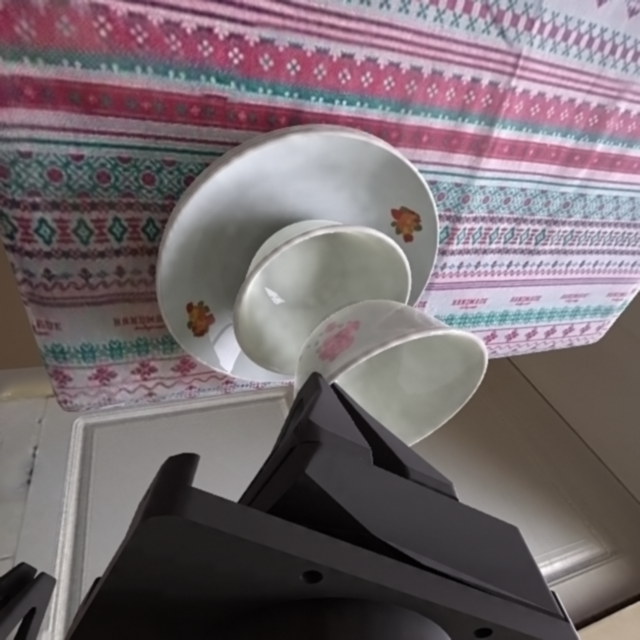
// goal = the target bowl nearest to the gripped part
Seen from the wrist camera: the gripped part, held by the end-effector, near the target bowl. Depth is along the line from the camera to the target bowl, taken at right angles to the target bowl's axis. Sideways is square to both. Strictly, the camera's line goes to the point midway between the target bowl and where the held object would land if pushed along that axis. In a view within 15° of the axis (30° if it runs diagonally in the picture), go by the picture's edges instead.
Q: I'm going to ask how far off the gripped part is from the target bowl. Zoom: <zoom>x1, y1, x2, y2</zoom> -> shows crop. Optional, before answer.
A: <zoom>220, 80, 590, 450</zoom>
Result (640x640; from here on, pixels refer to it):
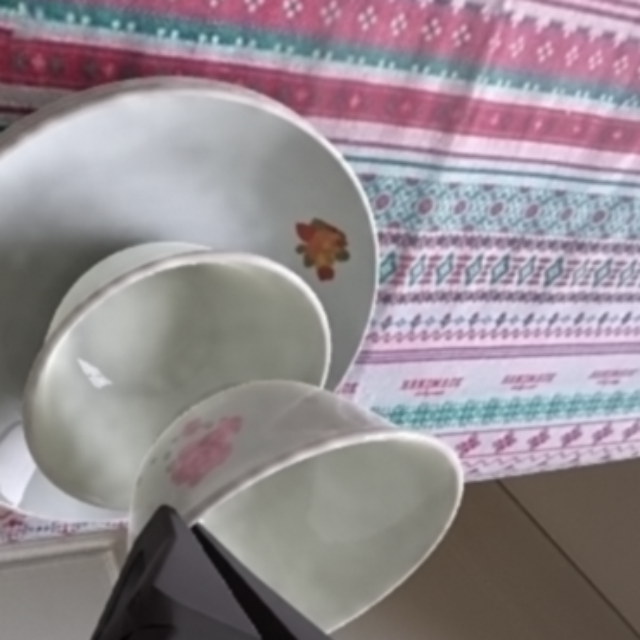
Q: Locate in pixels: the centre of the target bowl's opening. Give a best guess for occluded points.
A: (186, 399)
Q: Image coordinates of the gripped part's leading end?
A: (223, 441)
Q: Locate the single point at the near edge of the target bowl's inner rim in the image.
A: (123, 287)
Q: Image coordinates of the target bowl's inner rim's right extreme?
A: (321, 325)
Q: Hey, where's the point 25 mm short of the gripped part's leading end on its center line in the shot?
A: (256, 496)
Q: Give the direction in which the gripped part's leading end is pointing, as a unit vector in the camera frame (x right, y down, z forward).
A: [-0.36, -0.66, 0.66]
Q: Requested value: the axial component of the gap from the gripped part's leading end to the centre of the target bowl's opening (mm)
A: 11
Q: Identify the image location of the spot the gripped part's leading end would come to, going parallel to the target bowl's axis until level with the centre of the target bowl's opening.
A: (212, 420)
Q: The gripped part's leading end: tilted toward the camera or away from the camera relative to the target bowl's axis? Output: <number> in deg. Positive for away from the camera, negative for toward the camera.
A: -4
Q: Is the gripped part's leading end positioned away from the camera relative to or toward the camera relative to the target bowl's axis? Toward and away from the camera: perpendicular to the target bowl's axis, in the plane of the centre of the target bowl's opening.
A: away
